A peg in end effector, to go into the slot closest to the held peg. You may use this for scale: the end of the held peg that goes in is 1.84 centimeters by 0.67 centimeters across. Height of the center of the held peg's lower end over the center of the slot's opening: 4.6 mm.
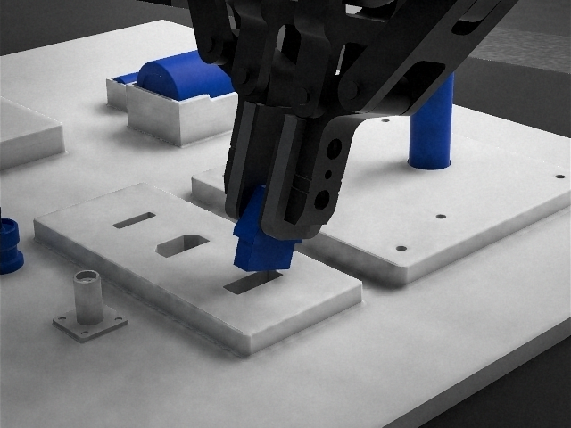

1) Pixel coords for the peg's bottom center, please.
(261, 266)
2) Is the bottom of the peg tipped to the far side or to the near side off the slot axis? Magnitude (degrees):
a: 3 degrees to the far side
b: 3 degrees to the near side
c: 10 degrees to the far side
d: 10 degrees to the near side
d
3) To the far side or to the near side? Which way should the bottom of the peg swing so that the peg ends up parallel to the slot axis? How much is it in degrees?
far side, 10 degrees
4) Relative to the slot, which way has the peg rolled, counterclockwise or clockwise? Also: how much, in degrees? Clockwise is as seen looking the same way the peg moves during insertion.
clockwise, 1 degree
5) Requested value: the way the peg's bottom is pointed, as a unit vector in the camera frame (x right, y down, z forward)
[-0.21, 0.95, 0.23]
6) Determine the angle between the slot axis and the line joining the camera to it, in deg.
63 degrees
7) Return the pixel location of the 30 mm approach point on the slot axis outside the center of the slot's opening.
(250, 193)
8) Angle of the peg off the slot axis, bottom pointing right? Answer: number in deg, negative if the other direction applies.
-13
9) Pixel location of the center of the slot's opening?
(253, 280)
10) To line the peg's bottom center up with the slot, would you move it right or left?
left
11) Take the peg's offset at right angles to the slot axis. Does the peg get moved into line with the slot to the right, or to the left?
left
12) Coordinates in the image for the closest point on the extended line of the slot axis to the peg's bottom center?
(252, 267)
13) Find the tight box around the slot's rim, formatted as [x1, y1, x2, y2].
[221, 267, 283, 294]
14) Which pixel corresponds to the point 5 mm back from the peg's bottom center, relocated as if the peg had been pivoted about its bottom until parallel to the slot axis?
(261, 252)
